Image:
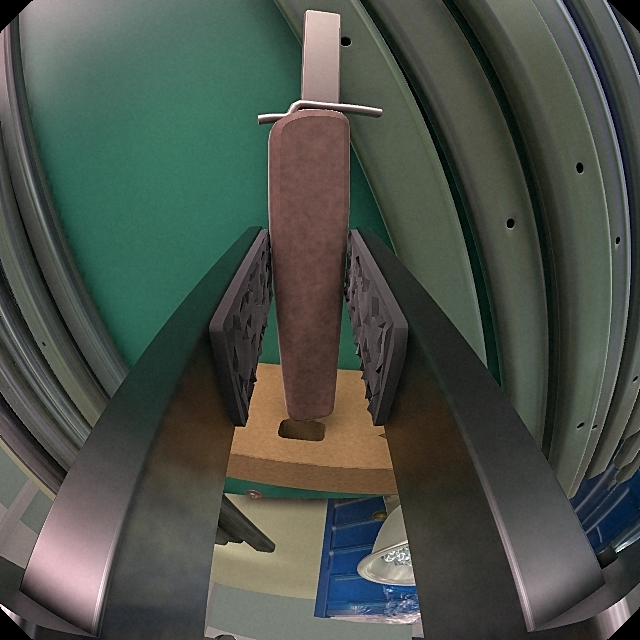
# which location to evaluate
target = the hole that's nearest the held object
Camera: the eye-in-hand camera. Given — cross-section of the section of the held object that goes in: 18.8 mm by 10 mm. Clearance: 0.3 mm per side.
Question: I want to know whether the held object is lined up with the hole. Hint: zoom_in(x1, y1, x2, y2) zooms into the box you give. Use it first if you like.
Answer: zoom_in(170, 250, 420, 500)
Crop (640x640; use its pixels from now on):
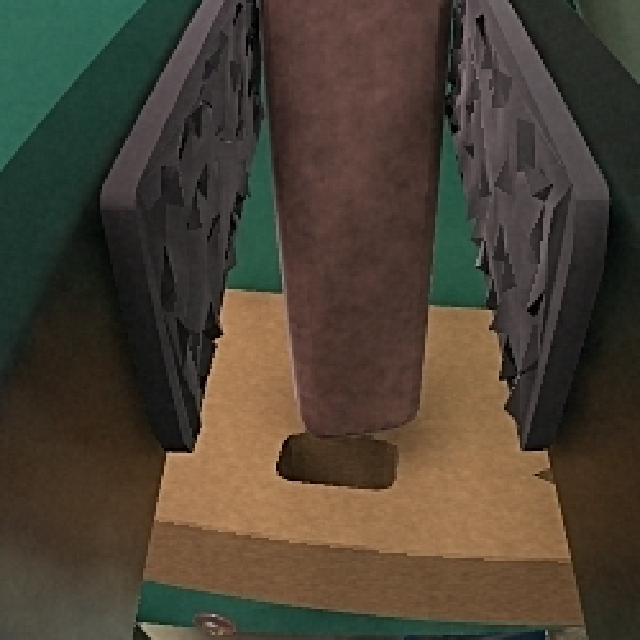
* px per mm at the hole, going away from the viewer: 4.6

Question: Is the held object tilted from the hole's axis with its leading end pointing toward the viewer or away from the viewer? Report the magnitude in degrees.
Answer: toward, 2°

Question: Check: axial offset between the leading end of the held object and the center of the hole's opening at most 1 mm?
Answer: no
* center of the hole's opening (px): (338, 461)
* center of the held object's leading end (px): (358, 419)
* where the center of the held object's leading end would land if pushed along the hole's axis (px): (358, 459)

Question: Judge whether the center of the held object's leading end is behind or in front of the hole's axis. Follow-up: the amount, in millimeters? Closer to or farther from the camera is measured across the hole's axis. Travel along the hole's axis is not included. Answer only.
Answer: behind, 0.3 mm

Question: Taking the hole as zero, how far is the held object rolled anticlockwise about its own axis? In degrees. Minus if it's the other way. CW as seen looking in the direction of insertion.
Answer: 20
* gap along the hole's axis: 9.6 mm

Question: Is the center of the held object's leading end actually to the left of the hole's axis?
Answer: no

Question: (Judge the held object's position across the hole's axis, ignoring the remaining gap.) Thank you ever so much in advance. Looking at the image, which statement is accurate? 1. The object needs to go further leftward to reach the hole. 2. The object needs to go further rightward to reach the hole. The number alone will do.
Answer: 1
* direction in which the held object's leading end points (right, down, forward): [-0.02, 0.89, 0.46]

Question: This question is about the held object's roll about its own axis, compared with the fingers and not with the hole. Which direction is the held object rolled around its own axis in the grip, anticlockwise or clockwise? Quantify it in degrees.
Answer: anticlockwise, 12°
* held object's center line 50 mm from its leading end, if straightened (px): (354, 120)
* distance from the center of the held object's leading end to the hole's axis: 3.4 mm
